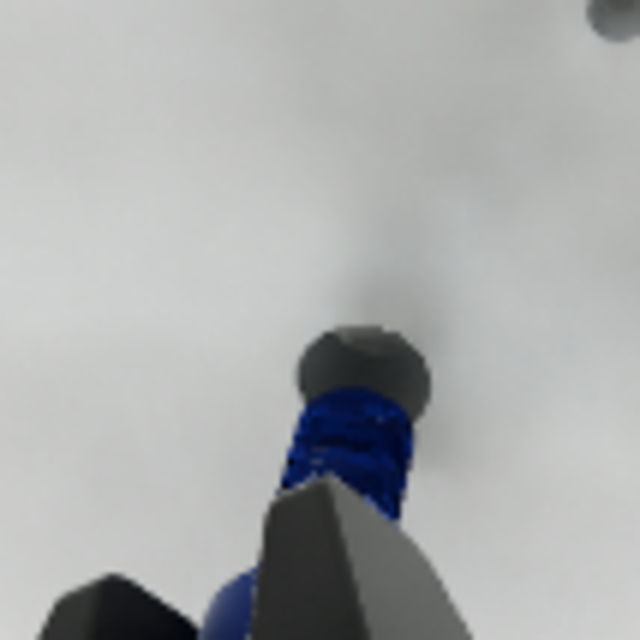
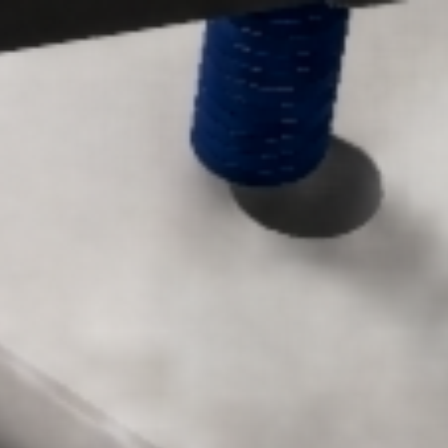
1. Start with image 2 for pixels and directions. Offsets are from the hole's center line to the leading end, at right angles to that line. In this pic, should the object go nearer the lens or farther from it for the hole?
Nearer
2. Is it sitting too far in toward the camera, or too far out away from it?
Too far out away from it
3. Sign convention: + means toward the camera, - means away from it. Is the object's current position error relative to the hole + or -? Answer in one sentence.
The error is -.
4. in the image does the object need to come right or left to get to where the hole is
right
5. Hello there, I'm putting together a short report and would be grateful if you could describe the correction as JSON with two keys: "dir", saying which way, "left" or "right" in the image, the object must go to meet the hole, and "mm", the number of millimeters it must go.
{"dir": "right", "mm": 3}
